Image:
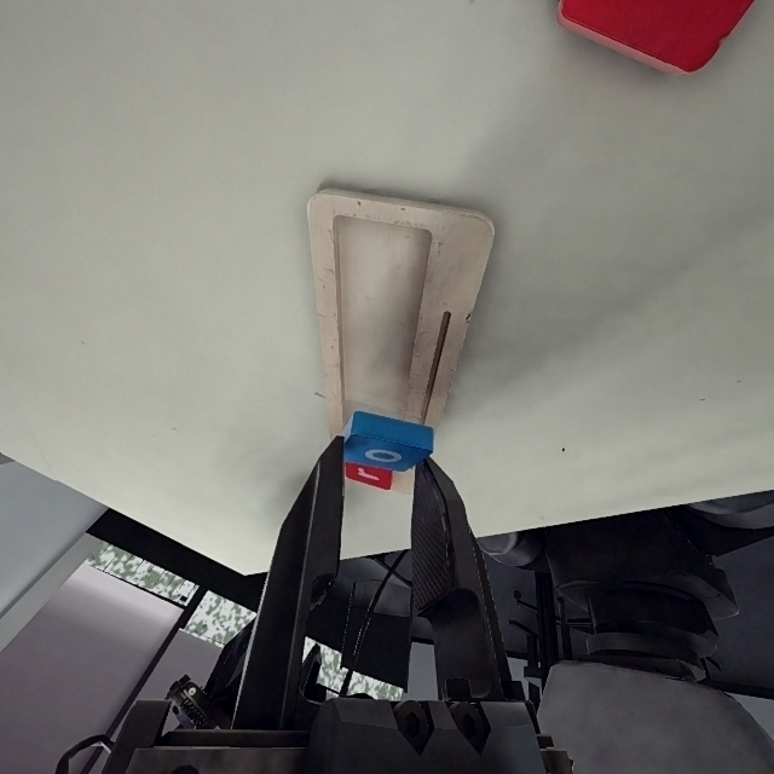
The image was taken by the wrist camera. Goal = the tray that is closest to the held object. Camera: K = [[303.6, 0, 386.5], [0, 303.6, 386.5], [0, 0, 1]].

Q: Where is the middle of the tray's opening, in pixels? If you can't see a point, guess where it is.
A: (373, 374)
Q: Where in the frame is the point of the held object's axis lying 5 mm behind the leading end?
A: (382, 445)
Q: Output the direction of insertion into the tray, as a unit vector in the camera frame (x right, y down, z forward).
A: [0.28, -0.65, 0.70]
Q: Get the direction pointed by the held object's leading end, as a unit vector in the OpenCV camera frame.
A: [0.09, -0.85, 0.52]
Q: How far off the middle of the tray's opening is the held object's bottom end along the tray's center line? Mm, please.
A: 28.0 mm
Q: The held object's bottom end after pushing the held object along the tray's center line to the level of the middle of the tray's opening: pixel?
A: (400, 389)
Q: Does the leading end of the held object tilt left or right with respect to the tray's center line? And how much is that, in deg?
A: left, 15°
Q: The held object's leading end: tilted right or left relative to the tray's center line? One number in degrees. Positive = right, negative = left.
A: -15
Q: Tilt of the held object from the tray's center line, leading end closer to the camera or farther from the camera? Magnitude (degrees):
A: closer, 12°
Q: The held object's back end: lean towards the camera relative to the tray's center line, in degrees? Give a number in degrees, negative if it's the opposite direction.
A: -12
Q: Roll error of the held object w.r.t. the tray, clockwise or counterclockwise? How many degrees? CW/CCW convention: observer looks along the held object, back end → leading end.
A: clockwise, 18°
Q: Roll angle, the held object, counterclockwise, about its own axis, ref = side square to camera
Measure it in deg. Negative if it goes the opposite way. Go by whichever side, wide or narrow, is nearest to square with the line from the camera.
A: -16
